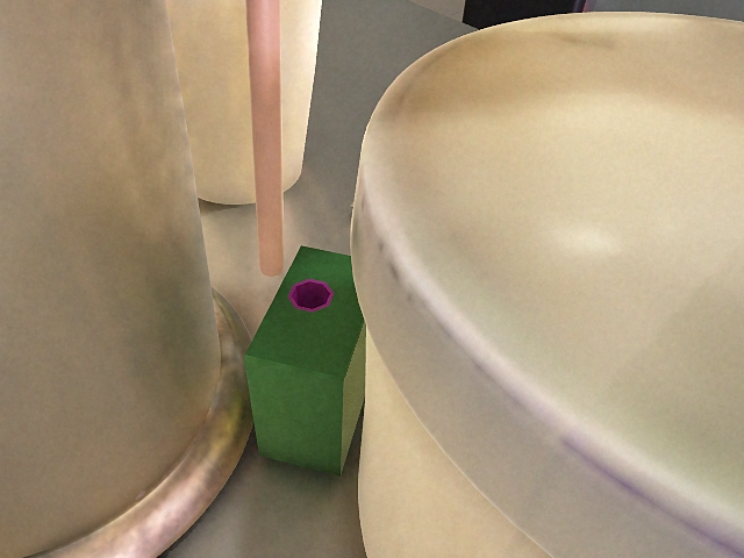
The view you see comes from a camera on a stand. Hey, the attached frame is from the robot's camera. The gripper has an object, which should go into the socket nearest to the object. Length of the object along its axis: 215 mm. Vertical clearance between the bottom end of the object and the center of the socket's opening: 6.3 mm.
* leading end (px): (271, 269)
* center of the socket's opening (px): (310, 294)
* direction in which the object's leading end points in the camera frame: [-0.09, 0.72, 0.69]
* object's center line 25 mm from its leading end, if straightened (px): (263, 182)
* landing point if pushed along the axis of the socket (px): (273, 288)
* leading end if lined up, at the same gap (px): (310, 276)
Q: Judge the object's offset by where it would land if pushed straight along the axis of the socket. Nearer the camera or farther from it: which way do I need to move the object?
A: Nearer the camera.
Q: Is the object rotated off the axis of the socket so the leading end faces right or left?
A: left
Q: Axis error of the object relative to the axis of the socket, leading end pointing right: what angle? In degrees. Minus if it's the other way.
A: -2
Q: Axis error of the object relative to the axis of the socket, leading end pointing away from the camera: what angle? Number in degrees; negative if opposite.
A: 0
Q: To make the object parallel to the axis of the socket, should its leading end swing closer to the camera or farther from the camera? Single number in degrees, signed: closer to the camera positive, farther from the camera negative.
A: 0
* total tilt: 2°
